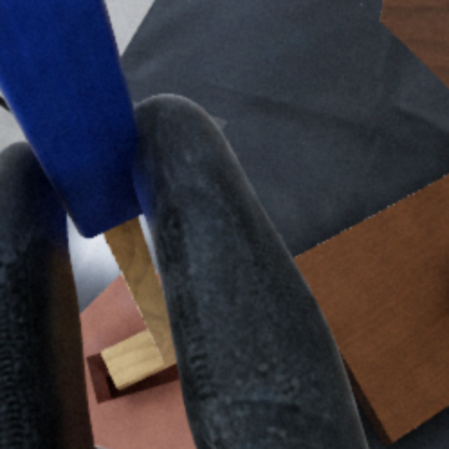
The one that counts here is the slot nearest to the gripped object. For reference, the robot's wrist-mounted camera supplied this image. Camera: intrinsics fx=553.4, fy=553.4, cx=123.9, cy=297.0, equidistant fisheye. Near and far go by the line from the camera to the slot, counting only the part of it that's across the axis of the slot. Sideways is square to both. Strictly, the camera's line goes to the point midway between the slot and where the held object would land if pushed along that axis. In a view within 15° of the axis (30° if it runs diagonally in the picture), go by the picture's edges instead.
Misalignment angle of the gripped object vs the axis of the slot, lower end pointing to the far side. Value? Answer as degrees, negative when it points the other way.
+1

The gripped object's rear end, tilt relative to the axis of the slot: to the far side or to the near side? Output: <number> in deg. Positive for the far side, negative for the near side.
-1

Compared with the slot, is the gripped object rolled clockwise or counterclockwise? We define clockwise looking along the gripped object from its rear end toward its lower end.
counterclockwise

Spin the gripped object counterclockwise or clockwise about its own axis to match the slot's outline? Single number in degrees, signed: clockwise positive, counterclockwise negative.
+9
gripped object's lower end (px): (166, 346)
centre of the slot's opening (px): (153, 361)
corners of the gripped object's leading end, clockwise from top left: (103, 355), (212, 302), (230, 336), (118, 390)
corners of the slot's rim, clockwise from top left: (85, 357), (207, 318), (223, 365), (97, 404)
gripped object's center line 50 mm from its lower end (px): (147, 298)
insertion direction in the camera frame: [0.20, 0.36, 0.91]
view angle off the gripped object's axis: 16°
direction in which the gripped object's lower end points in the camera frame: [0.17, 0.34, 0.92]
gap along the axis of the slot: 7.3 mm
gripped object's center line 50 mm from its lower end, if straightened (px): (143, 296)
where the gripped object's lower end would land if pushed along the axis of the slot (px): (168, 351)
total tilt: 2°
